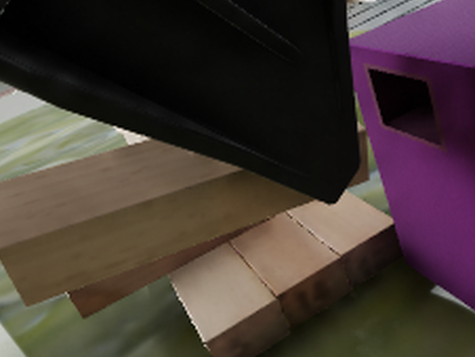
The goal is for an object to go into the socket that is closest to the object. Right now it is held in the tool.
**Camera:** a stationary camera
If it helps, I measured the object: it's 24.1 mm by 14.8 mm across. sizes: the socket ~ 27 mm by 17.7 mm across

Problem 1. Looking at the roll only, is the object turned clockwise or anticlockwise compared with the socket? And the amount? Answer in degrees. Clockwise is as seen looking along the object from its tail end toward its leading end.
12° clockwise
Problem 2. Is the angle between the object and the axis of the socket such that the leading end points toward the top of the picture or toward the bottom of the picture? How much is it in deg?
8° down
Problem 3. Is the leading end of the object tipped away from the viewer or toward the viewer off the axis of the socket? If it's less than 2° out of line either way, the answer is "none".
none
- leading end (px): (345,133)
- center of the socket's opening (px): (402,105)
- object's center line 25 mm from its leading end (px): (250,164)
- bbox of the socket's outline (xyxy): [367, 67, 441, 146]
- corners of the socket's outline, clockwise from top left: (367,67), (426,81), (441,146), (383,124)
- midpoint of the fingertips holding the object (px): (322,159)
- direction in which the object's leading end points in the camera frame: [0.86, -0.30, 0.41]
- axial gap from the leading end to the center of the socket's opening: 18.2 mm
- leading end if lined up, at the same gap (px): (345,134)
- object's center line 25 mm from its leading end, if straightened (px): (256,178)
